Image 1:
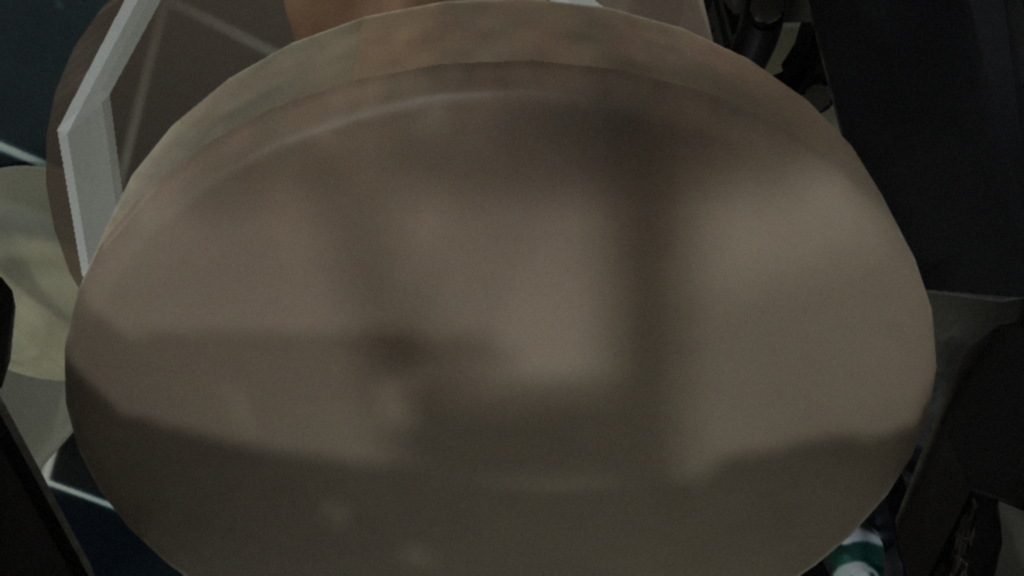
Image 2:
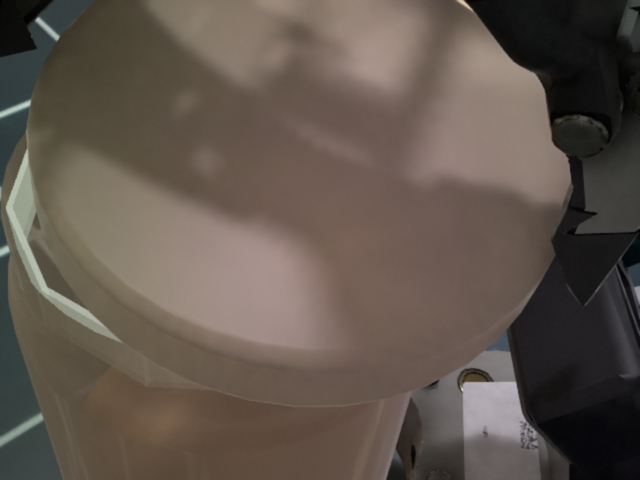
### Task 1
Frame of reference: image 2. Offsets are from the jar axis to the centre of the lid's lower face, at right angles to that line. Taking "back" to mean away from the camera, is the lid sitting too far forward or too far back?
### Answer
too far forward
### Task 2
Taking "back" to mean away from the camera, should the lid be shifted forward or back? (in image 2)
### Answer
back
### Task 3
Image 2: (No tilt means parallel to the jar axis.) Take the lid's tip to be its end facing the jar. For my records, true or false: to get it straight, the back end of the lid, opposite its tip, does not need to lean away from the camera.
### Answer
False
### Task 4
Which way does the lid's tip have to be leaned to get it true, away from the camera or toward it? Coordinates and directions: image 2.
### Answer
Toward
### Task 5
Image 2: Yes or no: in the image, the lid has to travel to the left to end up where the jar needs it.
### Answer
Yes
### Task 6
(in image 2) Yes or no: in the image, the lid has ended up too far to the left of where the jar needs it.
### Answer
No
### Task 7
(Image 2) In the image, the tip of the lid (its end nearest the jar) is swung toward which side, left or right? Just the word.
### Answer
left
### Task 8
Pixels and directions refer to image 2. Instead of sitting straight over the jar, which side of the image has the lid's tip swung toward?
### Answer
Left
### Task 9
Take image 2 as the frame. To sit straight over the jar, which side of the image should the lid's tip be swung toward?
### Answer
Right
